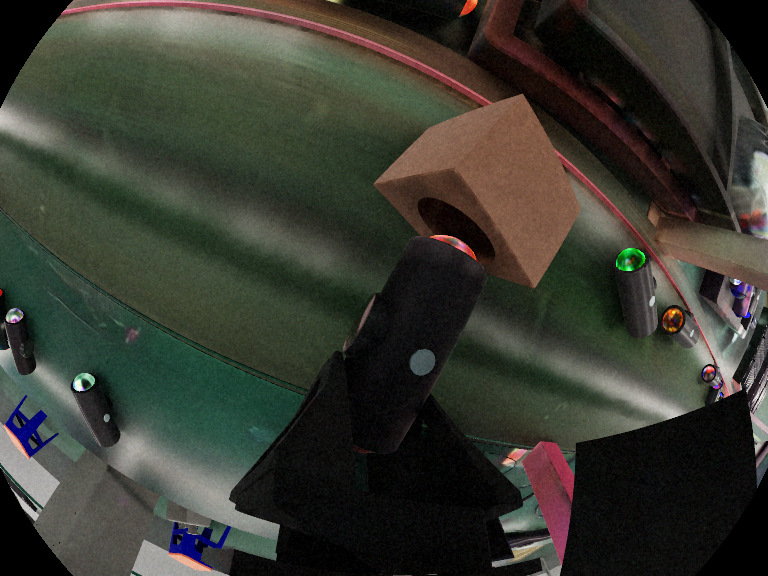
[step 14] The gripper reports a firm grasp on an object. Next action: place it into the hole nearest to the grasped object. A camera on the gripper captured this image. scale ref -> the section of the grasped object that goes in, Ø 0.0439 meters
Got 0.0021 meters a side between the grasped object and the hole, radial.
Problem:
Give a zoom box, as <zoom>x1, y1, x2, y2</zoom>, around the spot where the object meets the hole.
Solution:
<zoom>150, 140, 550, 540</zoom>
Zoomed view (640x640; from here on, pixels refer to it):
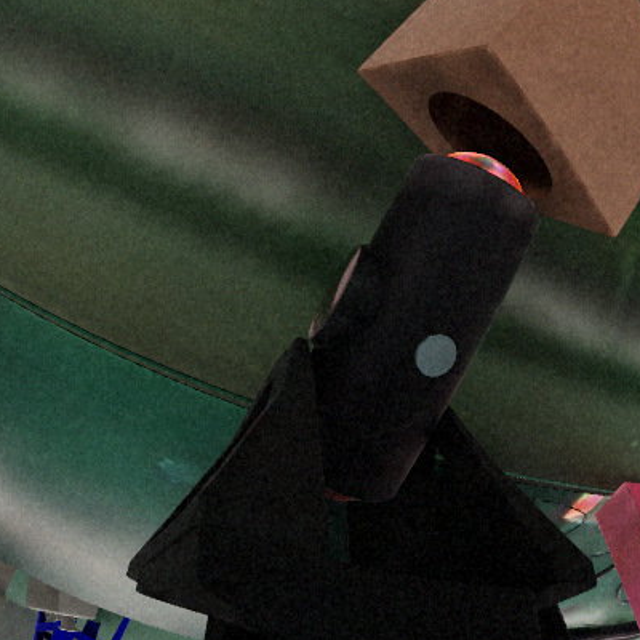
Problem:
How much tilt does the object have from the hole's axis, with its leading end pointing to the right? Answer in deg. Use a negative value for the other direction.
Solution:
-11.6
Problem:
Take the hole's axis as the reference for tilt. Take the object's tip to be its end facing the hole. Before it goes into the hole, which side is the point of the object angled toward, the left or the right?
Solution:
It's angled toward the left.
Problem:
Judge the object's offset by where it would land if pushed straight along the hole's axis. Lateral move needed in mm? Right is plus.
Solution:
-4 mm
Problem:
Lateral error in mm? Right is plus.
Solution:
4 mm
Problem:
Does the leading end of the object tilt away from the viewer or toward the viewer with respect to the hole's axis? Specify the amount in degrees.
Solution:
0.8 deg away
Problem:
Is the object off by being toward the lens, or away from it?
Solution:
Away from the lens, 3 mm.
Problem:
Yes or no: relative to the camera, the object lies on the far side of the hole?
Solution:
Yes
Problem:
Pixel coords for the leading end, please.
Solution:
(491, 162)
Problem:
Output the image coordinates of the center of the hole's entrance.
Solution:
(488, 147)
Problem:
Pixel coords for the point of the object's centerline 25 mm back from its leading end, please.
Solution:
(457, 231)
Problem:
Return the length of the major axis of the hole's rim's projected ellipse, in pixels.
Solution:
154
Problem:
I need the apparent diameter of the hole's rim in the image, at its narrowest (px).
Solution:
57
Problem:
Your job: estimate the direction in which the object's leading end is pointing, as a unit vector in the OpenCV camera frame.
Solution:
[0.47, -0.88, 0.10]
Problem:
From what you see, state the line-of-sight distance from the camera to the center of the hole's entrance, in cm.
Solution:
14.9 cm
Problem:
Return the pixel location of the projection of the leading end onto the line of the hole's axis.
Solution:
(484, 152)
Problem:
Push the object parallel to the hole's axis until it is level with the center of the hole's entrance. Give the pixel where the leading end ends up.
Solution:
(495, 157)
